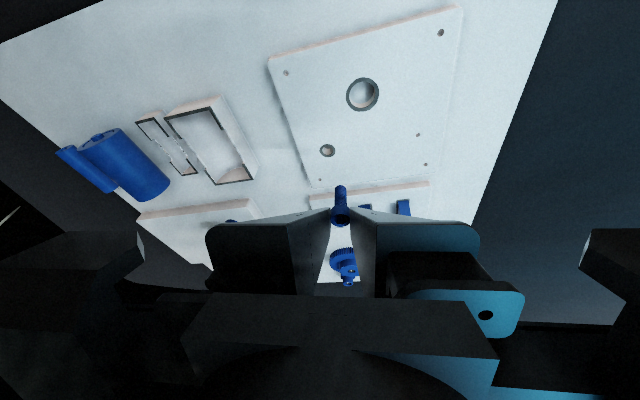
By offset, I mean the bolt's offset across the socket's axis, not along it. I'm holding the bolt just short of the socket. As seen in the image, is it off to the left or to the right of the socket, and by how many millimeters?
To the right, 11.0 mm

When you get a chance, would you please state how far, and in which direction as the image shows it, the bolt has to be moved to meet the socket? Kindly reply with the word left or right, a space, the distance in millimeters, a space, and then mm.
left 11.0 mm

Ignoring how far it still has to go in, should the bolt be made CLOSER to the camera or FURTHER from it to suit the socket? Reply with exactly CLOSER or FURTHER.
CLOSER

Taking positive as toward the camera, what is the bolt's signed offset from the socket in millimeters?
-4.8 mm
